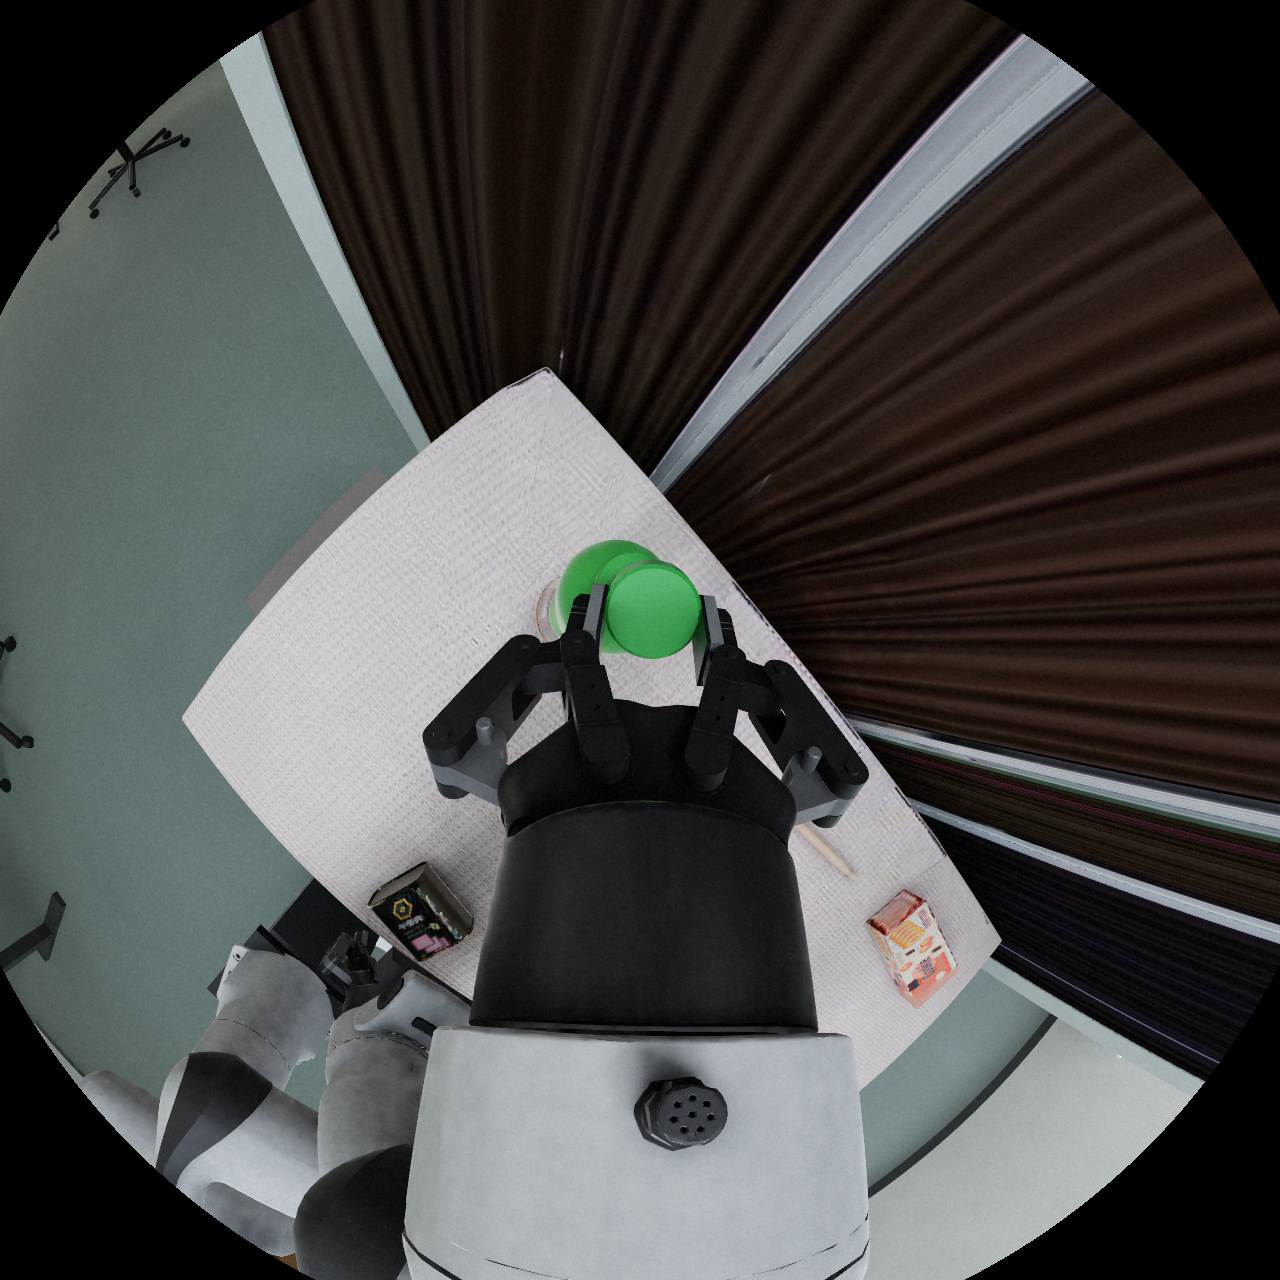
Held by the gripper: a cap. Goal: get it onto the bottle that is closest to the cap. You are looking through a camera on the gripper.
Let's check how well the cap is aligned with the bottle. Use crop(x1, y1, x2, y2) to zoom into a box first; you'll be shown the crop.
crop(520, 490, 710, 680)
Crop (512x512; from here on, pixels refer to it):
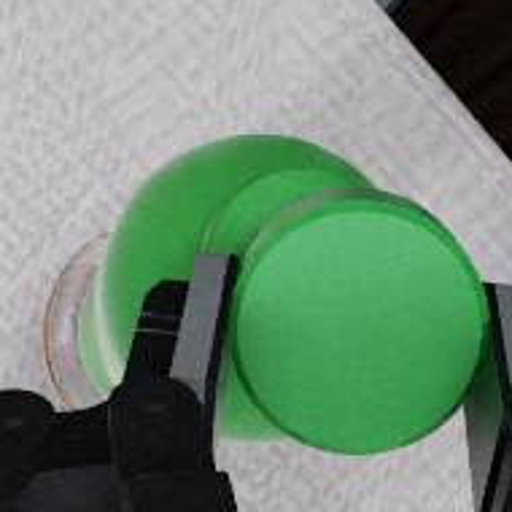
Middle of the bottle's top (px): (306, 263)
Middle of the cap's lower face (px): (355, 308)
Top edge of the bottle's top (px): (306, 166)
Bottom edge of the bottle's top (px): (306, 361)
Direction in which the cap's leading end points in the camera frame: [-0.02, -0.28, 0.96]
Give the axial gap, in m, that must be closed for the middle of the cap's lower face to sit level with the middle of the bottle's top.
Can't tell exactly when looking along the axis: probably 0.0000 to 0.0150 m. A side view would help.
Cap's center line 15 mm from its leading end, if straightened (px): (378, 302)
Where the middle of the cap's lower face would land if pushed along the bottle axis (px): (341, 312)
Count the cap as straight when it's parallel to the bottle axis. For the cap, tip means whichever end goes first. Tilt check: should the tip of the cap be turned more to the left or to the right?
left
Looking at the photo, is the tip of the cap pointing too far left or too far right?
It's pointing too far right.
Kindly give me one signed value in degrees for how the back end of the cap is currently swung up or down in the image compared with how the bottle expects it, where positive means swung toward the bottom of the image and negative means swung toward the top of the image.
+15.7°
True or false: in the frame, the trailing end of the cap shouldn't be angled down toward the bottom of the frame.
True
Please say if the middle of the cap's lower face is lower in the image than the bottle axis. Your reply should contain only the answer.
Yes
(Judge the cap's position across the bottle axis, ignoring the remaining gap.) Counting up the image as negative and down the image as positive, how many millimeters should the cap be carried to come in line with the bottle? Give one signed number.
-8.3 mm
